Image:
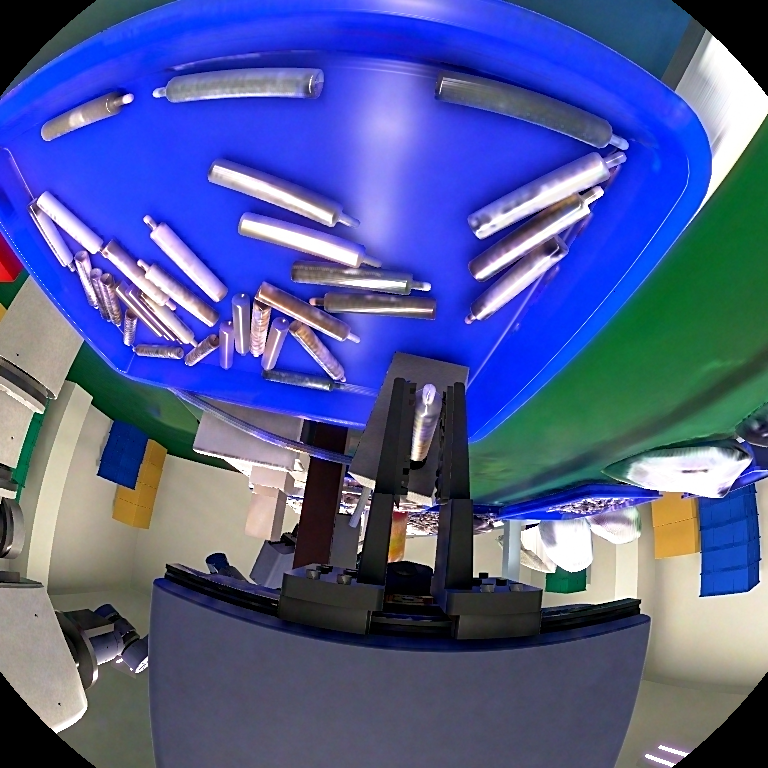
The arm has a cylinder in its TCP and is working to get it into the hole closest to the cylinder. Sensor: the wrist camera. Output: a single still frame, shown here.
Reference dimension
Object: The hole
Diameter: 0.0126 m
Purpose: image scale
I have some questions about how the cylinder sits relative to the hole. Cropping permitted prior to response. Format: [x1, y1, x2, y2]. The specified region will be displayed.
[370, 410, 470, 510]
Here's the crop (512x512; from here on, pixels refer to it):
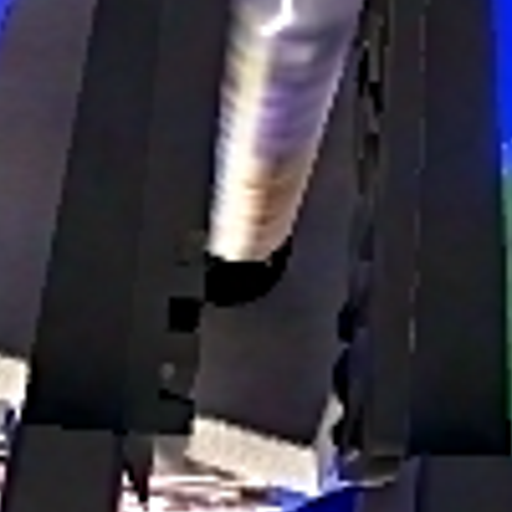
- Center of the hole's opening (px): x=228, y=246
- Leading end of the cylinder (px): x=240, y=209
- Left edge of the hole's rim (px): x=168, y=260
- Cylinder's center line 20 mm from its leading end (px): x=254, y=138
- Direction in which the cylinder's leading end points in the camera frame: [0.03, 0.48, 0.87]
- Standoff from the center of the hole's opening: 14.2 mm
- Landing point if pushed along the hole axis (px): x=248, y=249
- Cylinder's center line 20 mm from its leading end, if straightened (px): x=225, y=139
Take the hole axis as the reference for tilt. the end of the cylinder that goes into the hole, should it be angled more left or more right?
right
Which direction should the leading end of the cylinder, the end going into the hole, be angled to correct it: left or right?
right
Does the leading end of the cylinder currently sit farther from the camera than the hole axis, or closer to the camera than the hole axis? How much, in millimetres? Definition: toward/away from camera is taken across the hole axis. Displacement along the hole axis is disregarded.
0.8 mm closer
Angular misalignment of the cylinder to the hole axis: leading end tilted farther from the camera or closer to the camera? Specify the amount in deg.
1° farther
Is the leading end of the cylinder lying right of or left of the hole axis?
Right
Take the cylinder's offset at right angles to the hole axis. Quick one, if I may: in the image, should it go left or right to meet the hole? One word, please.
left
